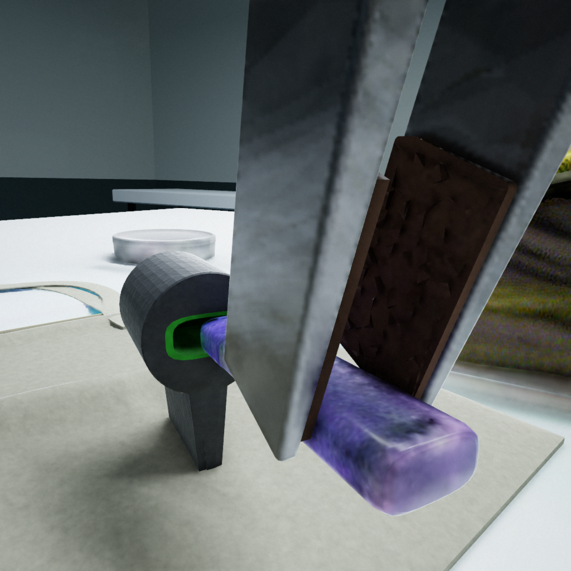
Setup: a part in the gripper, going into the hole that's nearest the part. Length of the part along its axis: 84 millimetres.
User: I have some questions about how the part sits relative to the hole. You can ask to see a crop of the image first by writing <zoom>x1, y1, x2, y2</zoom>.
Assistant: <zoom>90, 270, 350, 530</zoom>
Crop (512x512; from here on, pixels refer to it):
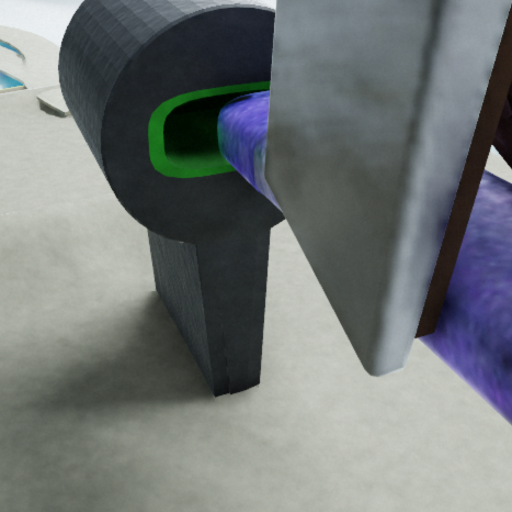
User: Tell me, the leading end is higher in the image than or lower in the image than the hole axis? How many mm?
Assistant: Higher, 1.5 mm
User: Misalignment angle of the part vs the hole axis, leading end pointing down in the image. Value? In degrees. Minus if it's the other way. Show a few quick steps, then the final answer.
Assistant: Leading end at (274, 119)
50 mm back along its center line: (442, 235)
If it were straight, that would be at (442, 261)
The difference has a component of 26.4 px up in the image
At about 8.3 px/mm, that's 26.4 / 8.3 = 3.2 mm
Its back end leans asin(3.2 / 50) = 4° that way, so its leading end points down in the image
=> 4
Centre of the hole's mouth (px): (232, 128)
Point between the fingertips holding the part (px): (460, 225)
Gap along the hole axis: 3.1 mm
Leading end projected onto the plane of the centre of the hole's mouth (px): (267, 113)
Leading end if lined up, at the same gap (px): (238, 135)
